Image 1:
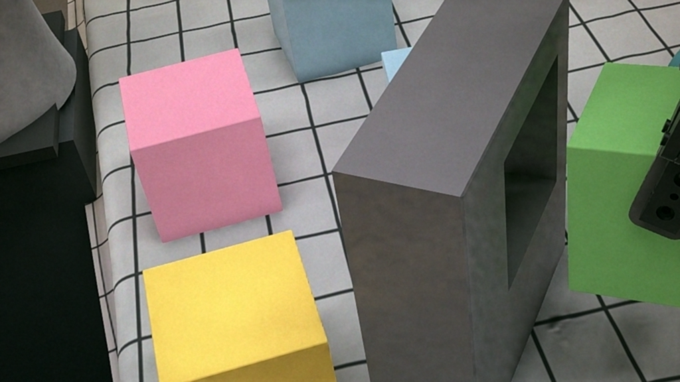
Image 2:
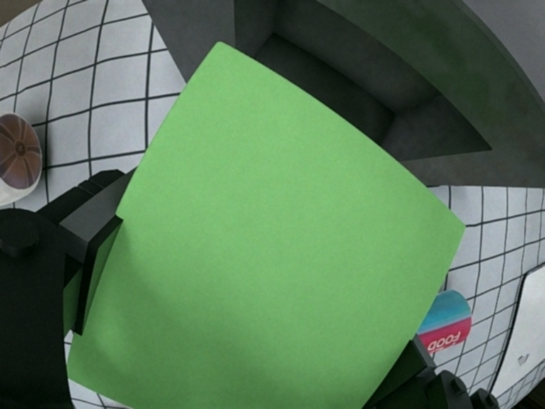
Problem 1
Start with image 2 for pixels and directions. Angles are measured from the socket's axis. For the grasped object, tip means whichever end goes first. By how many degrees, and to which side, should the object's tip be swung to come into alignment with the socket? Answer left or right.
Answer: 3 degrees, right

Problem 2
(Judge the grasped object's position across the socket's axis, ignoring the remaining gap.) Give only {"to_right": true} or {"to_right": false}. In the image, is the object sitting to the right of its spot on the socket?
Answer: {"to_right": true}

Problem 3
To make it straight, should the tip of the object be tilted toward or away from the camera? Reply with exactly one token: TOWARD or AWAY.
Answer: TOWARD

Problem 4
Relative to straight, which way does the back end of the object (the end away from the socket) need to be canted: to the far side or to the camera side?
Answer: Far side

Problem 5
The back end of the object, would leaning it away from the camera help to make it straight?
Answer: Yes
